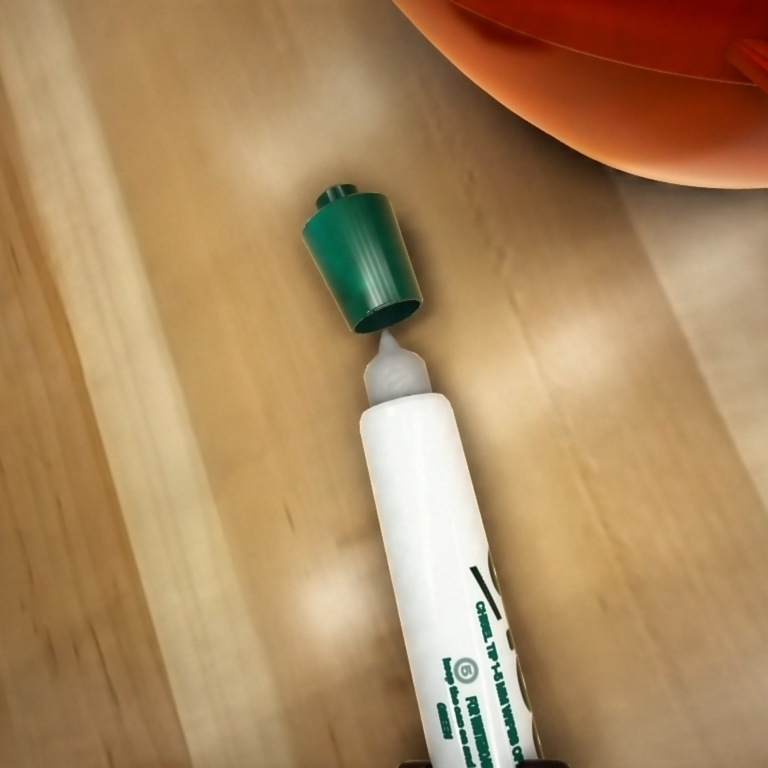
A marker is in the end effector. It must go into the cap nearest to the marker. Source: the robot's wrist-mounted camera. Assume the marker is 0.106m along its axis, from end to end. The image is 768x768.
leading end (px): (385, 331)
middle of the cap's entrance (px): (387, 317)
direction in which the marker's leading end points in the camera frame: [-0.22, -0.94, 0.24]
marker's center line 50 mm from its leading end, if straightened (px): (492, 585)

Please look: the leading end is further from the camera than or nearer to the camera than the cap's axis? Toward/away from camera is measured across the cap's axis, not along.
nearer

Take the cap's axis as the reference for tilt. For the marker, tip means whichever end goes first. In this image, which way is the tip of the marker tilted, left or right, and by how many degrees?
Right, 9 degrees

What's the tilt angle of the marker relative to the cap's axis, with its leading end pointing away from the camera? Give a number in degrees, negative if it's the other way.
4

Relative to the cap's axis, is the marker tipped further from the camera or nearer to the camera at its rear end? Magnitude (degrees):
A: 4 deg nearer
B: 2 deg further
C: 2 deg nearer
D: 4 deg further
A
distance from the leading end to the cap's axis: 3 mm
